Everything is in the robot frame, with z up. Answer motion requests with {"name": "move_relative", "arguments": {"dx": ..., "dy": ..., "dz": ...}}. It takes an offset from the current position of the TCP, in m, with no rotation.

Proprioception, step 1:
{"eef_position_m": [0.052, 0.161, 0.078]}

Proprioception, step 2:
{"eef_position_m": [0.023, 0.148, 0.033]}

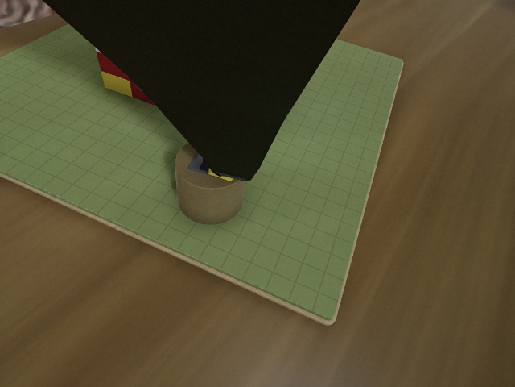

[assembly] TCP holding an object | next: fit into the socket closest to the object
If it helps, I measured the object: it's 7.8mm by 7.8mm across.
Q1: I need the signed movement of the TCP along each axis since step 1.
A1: [-0.029, -0.013, -0.045]
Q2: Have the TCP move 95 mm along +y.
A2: {"name": "move_relative", "arguments": {"dx": 0.000, "dy": 0.095, "dz": 0.000}}
